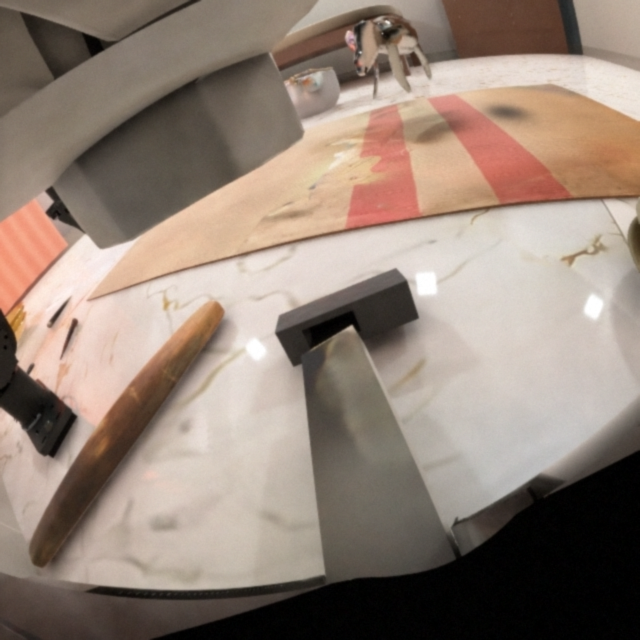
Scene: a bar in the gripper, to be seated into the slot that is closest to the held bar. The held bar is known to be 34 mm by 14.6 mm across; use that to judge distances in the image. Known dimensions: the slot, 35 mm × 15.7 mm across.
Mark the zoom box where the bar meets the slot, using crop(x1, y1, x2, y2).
crop(210, 250, 480, 520)
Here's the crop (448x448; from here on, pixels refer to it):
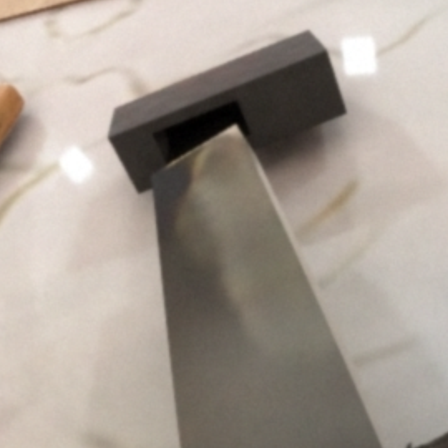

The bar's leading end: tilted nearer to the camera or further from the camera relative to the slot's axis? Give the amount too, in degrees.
further, 1°

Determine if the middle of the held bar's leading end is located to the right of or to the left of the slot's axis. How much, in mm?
left, 0.5 mm

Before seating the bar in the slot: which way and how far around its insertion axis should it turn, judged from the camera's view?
clockwise 9°

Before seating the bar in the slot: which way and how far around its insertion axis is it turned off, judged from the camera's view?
counterclockwise 9°
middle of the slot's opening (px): (201, 134)
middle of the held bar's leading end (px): (203, 165)
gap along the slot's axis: 23.9 mm
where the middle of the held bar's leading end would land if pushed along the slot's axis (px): (200, 134)
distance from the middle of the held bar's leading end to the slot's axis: 0.6 mm
